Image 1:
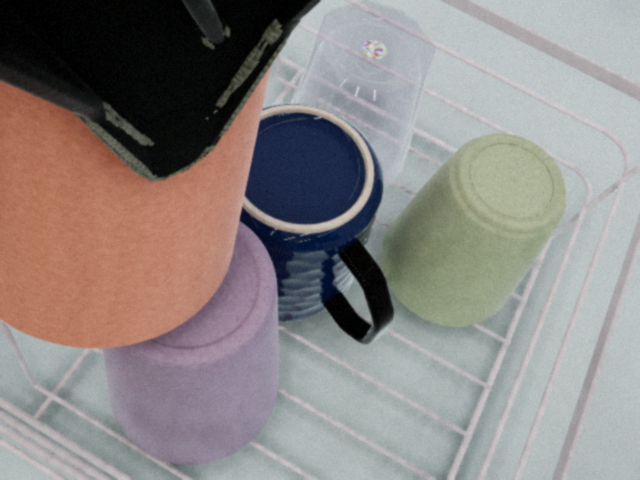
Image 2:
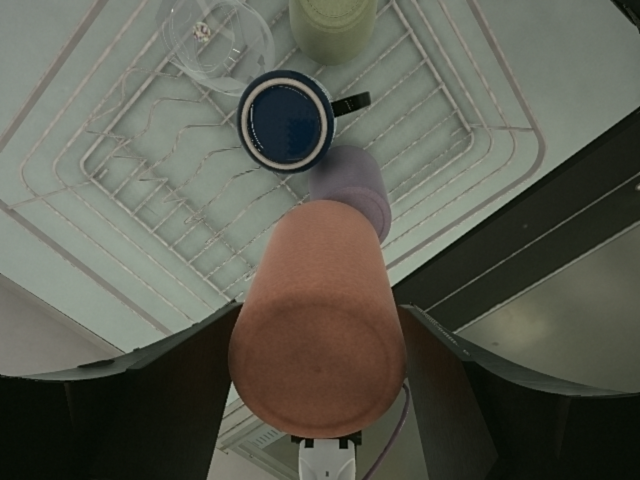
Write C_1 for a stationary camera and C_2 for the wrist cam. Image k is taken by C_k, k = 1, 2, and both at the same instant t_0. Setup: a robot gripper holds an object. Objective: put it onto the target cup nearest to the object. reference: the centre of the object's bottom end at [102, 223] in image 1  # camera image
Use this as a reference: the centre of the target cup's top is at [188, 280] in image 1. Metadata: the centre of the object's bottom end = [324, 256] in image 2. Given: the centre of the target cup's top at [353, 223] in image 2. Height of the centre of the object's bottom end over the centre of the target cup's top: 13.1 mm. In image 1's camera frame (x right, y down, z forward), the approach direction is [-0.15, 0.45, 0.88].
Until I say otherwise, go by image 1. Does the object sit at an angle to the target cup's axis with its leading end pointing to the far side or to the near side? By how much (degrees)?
Near side, 1 deg
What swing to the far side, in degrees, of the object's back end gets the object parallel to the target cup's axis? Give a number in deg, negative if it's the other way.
-1
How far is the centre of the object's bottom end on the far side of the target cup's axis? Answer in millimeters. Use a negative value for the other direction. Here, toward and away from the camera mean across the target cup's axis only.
20.6
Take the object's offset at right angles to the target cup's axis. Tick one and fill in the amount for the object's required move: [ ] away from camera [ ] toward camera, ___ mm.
Toward camera, 20.6 mm
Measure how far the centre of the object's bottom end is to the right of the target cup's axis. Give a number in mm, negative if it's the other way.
-23.8
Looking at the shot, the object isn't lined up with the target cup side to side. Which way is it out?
Left
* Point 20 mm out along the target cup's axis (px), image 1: [187, 255]
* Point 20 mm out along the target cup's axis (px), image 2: [355, 233]
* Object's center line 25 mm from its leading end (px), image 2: [323, 267]
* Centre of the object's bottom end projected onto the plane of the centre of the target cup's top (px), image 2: [324, 248]
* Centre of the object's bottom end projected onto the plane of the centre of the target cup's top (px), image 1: [108, 240]
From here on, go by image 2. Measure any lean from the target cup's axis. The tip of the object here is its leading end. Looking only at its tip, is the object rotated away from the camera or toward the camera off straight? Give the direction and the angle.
Away from the camera, 9°
